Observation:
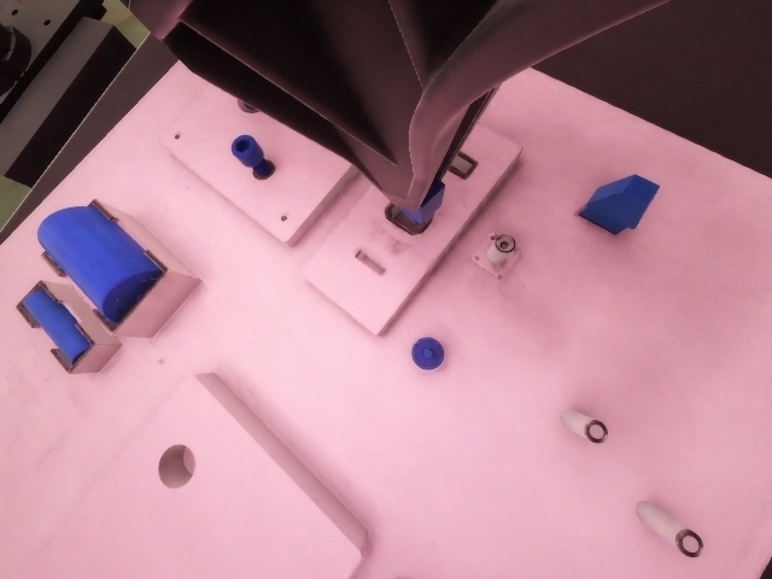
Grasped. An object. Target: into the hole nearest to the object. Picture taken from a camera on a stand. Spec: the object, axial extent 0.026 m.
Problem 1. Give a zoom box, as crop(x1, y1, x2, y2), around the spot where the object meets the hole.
crop(360, 130, 490, 260)
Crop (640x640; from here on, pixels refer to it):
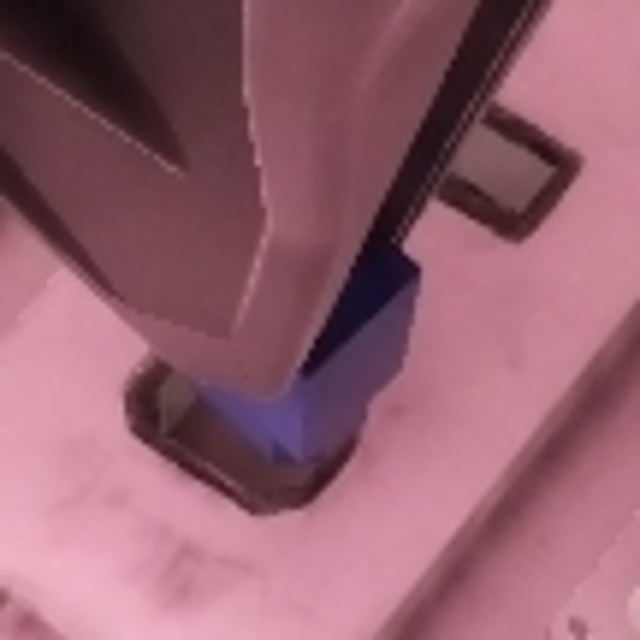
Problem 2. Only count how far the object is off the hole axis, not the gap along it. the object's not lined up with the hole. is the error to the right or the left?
to the right
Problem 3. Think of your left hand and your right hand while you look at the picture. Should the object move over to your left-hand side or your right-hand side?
It should move over to the left-hand side.
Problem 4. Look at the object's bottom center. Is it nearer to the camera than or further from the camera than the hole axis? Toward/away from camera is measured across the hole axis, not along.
Nearer
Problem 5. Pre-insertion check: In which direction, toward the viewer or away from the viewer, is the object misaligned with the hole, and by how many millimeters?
Toward the viewer, 1.4 mm
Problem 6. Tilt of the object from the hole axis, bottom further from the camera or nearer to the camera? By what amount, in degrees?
2° further
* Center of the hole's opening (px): (236,425)
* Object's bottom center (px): (265,392)
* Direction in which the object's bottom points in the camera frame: [0.10, 0.17, 0.98]
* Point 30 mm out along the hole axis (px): (216,248)
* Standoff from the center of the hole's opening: 8.5 mm
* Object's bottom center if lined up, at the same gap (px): (231,383)
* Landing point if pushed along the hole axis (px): (268,434)
